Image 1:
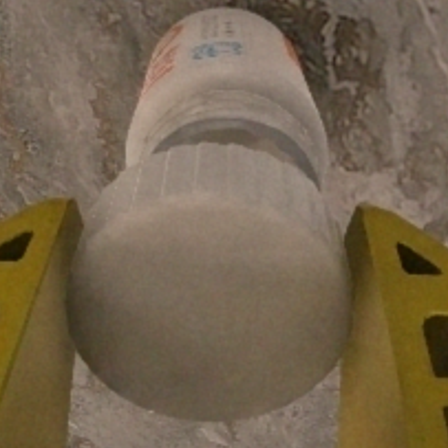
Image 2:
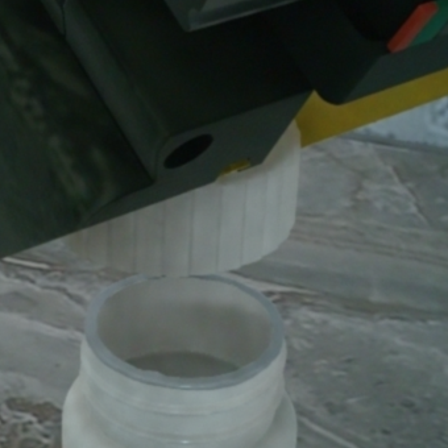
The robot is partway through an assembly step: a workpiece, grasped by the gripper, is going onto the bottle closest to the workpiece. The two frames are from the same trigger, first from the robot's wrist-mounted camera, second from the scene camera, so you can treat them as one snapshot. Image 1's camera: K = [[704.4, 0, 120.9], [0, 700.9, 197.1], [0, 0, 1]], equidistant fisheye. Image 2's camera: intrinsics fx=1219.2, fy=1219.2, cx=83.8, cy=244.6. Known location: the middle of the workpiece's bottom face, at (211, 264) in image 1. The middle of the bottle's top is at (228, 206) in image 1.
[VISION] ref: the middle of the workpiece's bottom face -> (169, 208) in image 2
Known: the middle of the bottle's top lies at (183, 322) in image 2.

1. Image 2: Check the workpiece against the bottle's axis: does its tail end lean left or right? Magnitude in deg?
0°
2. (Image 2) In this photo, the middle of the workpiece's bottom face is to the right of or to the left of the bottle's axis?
left
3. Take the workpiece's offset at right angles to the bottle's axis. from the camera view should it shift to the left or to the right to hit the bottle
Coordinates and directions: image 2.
to the right
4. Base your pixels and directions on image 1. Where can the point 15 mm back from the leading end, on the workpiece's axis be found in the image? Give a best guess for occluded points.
(208, 322)
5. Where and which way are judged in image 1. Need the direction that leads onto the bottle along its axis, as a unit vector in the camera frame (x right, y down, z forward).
[0.12, -0.46, 0.88]
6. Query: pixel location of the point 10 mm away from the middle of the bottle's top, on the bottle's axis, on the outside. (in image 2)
(186, 275)
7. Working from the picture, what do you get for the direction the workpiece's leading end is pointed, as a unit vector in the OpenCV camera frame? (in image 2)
[0.01, 0.84, 0.54]
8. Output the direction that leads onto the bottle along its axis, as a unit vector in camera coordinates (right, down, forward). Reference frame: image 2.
[0.00, 0.85, 0.53]
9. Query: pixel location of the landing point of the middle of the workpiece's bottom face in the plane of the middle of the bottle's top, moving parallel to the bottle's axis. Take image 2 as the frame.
(164, 322)
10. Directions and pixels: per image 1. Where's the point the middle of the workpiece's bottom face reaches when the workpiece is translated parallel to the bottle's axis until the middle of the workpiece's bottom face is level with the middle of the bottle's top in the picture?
(213, 195)
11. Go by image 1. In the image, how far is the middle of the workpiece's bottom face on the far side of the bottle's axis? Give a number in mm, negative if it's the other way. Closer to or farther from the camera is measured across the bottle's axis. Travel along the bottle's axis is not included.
-2.1
